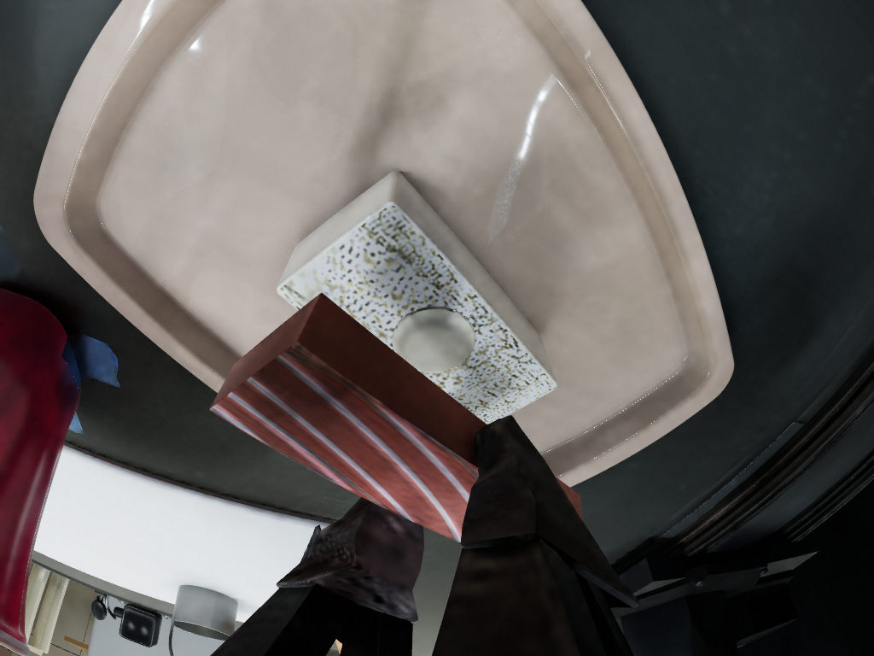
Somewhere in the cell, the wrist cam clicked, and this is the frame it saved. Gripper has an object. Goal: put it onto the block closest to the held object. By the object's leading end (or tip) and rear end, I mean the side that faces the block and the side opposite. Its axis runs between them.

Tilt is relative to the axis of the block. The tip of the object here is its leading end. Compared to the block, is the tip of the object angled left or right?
Right.

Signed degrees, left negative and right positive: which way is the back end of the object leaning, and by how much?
-5°

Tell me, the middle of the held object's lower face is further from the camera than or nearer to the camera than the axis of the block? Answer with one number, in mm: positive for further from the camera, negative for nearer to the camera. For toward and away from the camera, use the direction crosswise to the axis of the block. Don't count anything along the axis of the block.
-2

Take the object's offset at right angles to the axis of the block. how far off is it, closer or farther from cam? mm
closer, 2 mm

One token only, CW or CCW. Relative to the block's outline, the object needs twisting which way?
CW

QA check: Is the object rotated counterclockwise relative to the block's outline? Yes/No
Yes

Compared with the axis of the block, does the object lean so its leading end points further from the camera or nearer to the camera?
nearer

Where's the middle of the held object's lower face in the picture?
(436, 446)

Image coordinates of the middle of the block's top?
(431, 347)

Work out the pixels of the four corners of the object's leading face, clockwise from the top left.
(233, 363), (320, 290), (581, 494), (496, 521)

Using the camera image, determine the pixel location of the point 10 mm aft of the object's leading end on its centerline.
(434, 492)

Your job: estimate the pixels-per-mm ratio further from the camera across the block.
3.1

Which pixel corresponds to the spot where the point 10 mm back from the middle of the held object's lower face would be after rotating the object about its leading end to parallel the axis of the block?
(439, 490)

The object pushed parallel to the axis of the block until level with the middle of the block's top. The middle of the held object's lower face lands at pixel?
(430, 340)

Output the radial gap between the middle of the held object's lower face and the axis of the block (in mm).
2 mm
